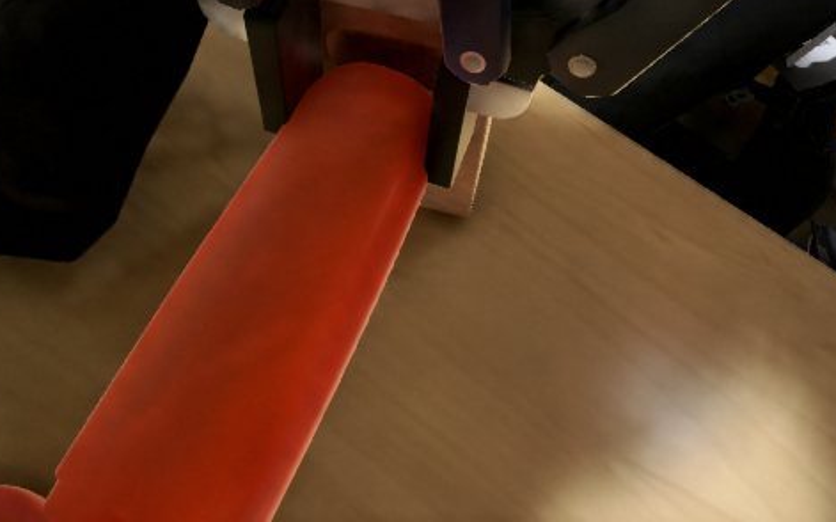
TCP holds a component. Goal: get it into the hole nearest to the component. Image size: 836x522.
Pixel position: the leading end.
[398, 79]

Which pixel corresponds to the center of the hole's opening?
[394, 61]

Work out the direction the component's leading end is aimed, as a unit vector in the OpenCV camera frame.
[0.42, -0.85, 0.30]

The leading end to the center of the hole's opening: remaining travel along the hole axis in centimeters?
0.2 cm

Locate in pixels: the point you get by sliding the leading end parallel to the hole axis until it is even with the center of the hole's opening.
[400, 71]

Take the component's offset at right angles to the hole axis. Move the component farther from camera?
No

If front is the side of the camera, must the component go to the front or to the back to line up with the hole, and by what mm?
To the front, 3 mm.

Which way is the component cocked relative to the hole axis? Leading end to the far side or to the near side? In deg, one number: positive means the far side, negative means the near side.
-6

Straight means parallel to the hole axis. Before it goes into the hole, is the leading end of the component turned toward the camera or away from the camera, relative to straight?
toward

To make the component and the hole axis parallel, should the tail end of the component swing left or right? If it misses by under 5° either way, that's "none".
Right

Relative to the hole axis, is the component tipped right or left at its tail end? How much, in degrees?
10° left
